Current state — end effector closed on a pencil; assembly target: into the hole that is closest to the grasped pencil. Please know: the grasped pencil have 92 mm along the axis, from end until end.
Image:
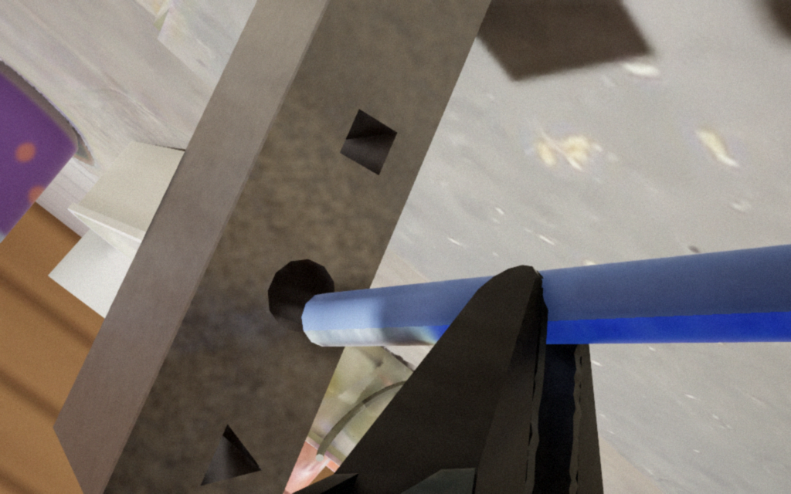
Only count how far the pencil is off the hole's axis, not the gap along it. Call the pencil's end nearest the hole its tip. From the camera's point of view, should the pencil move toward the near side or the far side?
Toward the near side.
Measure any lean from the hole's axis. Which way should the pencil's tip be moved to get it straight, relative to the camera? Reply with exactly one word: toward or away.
away
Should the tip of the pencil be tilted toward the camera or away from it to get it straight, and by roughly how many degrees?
Away from the camera, 5.2°
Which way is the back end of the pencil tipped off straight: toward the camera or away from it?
The back end is tipped away from the camera.
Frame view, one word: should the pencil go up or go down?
up
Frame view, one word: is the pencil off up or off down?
down
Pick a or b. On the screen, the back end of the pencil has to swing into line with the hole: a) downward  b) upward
a
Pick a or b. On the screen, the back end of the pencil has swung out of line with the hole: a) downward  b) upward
b
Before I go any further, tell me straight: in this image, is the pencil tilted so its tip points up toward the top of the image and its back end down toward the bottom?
No
